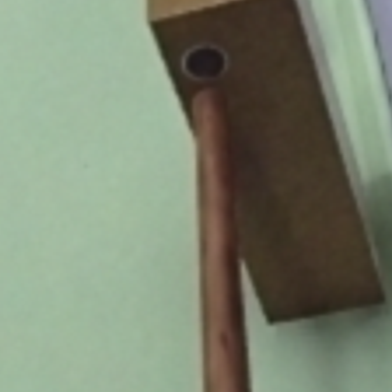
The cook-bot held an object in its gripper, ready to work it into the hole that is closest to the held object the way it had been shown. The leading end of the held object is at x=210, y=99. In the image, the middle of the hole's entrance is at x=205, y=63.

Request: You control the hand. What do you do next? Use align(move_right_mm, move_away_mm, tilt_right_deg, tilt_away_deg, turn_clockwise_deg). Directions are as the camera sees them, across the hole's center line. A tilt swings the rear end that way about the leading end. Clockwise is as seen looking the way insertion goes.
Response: align(-0.5, -6.0, 0, 4, 0)
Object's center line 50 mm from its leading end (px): x=224, y=343
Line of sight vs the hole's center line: 38°
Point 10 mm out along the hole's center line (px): x=207, y=105
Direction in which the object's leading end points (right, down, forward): [0.03, -0.57, 0.82]
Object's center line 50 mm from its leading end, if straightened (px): x=225, y=361
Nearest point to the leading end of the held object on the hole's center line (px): x=205, y=68
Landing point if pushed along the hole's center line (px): x=210, y=93
